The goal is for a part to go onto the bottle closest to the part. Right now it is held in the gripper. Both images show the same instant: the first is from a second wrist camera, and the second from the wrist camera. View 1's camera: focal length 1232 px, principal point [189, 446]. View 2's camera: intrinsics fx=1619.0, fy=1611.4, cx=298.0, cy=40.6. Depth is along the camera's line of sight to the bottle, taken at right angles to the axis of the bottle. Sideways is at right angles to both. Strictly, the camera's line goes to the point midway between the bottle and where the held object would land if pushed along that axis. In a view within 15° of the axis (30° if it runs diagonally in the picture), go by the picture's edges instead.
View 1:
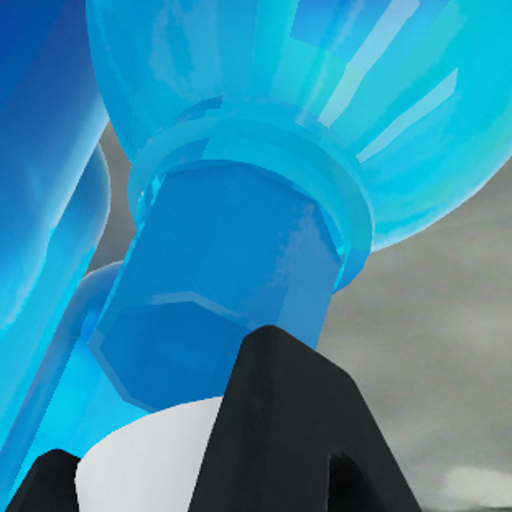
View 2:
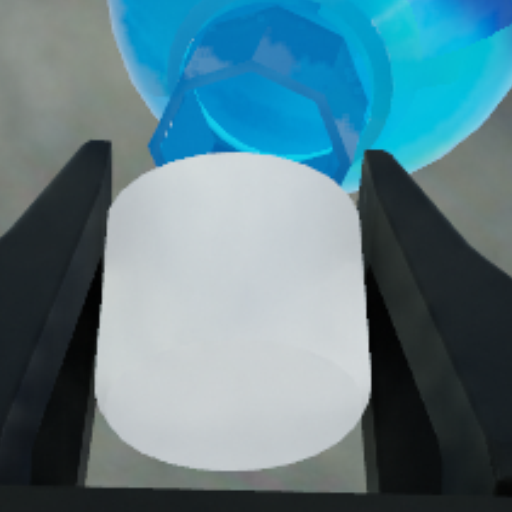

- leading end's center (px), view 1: [210, 458]
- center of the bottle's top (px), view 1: [193, 368]
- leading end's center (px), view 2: [232, 232]
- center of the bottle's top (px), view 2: [249, 155]
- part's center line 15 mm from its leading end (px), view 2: [233, 338]
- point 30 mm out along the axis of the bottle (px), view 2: [202, 269]
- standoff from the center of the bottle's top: 8.3 mm
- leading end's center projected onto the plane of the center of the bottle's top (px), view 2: [244, 202]
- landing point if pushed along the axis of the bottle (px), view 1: [229, 402]
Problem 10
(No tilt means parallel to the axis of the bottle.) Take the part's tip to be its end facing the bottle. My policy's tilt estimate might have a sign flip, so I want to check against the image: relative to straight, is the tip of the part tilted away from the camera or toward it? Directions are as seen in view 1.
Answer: The tip is tilted toward the camera.
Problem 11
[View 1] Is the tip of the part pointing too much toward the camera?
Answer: Yes
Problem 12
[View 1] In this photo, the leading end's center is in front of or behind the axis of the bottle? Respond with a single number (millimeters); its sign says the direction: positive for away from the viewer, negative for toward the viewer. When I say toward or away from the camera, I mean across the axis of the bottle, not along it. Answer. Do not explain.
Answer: 3.9
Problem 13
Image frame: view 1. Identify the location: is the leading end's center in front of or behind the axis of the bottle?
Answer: behind
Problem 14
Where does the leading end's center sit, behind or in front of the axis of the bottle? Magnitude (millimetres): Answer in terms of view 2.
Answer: behind, 6.3 mm
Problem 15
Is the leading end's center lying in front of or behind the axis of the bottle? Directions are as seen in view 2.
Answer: behind
